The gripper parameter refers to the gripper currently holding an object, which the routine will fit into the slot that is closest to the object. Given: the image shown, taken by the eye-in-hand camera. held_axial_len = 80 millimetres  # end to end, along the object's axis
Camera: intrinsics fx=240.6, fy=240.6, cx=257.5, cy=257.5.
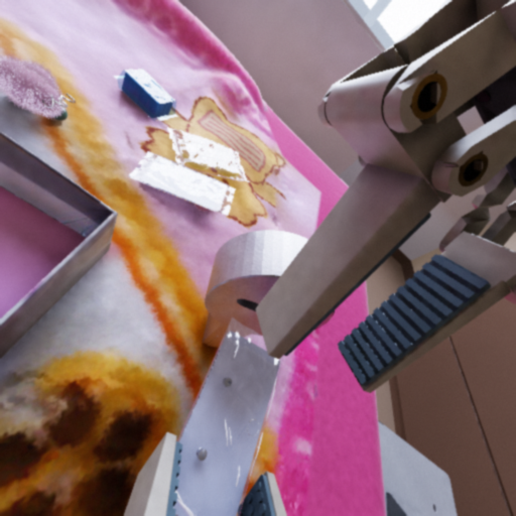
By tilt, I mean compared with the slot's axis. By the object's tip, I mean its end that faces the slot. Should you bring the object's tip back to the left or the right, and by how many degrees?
The left, 16°
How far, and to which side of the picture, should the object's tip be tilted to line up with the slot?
16° to the left
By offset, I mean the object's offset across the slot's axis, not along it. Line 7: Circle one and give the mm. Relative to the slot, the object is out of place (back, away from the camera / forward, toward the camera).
Back, away from the camera, 10 mm
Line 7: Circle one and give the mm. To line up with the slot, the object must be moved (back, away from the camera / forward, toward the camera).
Forward, toward the camera, 10 mm
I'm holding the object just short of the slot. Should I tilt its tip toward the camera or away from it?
Away from the camera.
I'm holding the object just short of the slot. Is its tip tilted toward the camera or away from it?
Toward the camera.
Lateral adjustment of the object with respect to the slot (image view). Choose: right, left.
Right
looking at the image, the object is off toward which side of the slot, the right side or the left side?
the left side
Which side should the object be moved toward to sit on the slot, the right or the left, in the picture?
right
